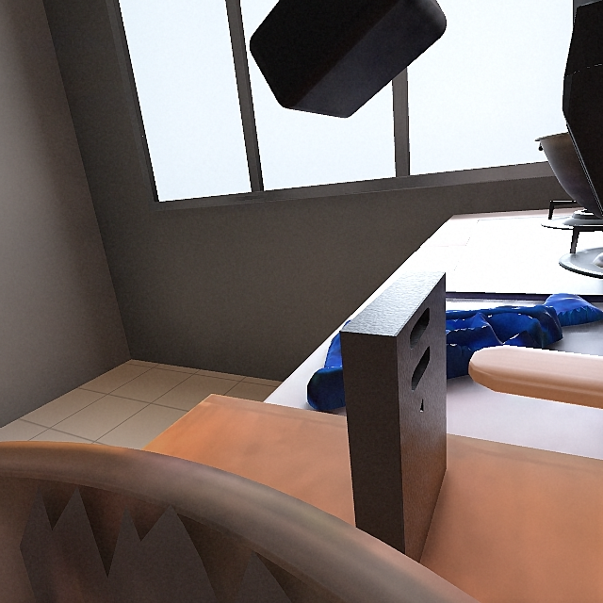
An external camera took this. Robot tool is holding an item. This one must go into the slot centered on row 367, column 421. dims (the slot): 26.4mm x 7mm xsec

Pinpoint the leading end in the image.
(471, 362)

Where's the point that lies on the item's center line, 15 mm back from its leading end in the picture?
(528, 369)

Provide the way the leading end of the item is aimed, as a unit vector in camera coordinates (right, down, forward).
[-0.84, -0.04, 0.55]

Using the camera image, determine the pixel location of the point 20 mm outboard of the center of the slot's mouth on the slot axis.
(487, 376)

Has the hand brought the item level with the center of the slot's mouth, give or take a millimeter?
no

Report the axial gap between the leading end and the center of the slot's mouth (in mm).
15.7

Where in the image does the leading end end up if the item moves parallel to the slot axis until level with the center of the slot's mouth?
(419, 356)

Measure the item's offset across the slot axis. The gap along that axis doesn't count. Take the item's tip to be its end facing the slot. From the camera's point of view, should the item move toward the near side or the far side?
Toward the far side.

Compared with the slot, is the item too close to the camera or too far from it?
Too close

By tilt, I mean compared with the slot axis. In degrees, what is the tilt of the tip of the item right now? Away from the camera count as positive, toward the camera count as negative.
+4°

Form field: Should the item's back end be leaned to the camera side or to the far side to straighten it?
The back end should be leaned 4° to the far side.

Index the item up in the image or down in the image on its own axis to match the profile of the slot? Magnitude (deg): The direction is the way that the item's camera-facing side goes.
2° down

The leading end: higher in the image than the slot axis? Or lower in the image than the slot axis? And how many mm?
3.5 mm higher

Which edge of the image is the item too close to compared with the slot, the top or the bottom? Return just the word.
top
